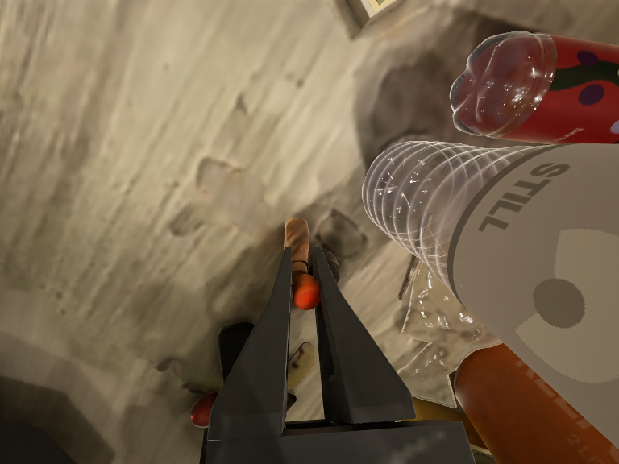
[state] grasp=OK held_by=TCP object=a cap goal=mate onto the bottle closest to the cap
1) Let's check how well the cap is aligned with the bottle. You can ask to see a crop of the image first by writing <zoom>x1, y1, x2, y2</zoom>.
<zoom>260, 230, 360, 330</zoom>
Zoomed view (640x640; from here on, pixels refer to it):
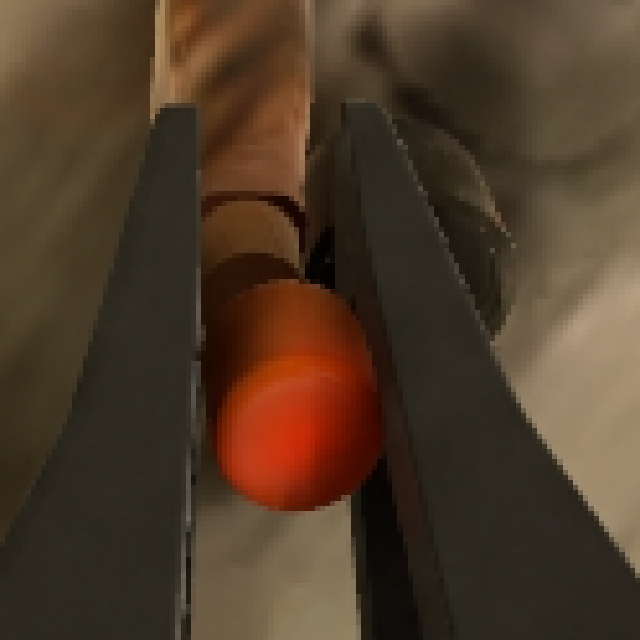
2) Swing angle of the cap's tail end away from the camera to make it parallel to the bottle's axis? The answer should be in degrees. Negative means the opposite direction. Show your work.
If it were straight, the cap would be seen about 33° from end-on
It's seen about 27° from end-on
Its tail end leans 33 - 27 = 6° nearer to the camera, so its leading end points further from the camera
=> 6
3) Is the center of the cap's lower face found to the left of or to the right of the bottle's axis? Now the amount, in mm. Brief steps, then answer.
Leading end at [283, 352], bottle at [252, 301]
Gap along the axis ≈ 12.1 mm
Pushed straight on, it lands at [270, 271]
Its miss has a component of 21.9 px to the right
Scale that way ≈ 12.11 px/mm
Offset = 21.9 / 12.11 = 1.8 mm
=> Right, 1.8 mm
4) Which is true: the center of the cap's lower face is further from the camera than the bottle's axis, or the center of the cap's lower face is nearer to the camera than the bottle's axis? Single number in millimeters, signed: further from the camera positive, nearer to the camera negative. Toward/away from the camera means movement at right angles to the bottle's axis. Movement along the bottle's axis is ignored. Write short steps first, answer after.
Leading end at [283, 352], bottle at [252, 301]
Gap along the axis ≈ 12.1 mm
Pushed straight on, it lands at [270, 271]
Its miss has a component of 27.0 px nearer to the camera
Scale that way ≈ 10.55 px/mm
Offset = 27.0 / 10.55 = 2.6 mm
=> -2.6
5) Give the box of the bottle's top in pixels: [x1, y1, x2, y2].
[196, 251, 308, 349]
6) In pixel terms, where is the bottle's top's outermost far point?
[259, 349]
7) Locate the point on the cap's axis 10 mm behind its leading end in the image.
[295, 416]
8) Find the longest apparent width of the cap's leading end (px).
168 px
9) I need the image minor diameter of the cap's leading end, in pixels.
152 px
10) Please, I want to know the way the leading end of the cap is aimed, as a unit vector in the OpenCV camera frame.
[-0.10, -0.24, 0.96]
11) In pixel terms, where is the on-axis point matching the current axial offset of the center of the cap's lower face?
[263, 384]
